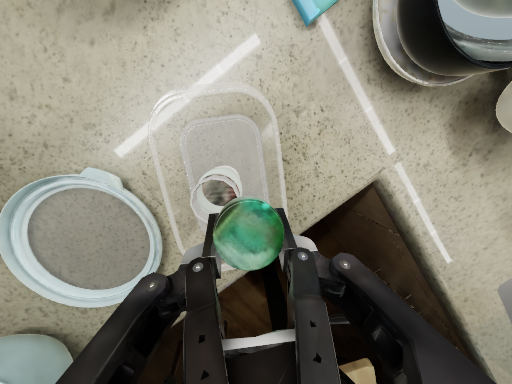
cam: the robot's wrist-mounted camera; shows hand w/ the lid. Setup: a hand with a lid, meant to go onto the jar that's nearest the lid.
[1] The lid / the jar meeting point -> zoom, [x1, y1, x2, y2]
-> [150, 140, 310, 300]
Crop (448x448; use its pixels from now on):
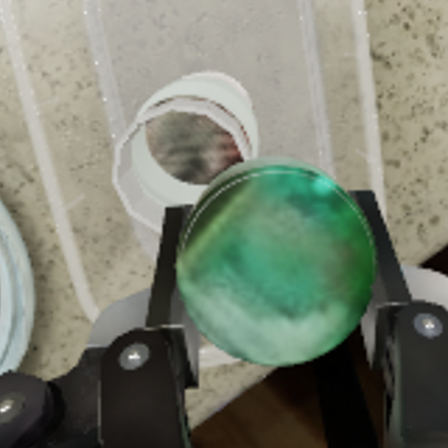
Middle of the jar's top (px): (182, 172)
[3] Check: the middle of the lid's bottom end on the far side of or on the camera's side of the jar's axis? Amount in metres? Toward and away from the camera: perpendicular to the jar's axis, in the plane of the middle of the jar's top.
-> 0.0084 m to the far side
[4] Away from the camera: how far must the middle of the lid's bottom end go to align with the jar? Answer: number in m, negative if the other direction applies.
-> -0.0084
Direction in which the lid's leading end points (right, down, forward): [-0.08, -0.08, 0.99]
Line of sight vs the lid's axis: 16 degrees
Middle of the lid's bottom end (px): (275, 243)
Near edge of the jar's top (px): (191, 105)
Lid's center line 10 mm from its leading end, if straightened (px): (277, 263)
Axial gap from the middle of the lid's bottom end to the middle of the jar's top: 0.0190 m
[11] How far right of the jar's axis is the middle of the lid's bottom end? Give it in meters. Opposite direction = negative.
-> +0.0254
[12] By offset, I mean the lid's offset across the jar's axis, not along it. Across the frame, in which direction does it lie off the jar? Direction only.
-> right
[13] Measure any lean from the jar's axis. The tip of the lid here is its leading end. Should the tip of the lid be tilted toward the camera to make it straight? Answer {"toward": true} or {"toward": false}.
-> {"toward": true}
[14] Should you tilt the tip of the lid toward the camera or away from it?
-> toward
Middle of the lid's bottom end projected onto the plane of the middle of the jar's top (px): (271, 215)
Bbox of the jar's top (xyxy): [112, 105, 250, 236]
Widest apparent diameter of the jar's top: 138 px
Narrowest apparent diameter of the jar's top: 130 px
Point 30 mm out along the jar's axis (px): (161, 212)
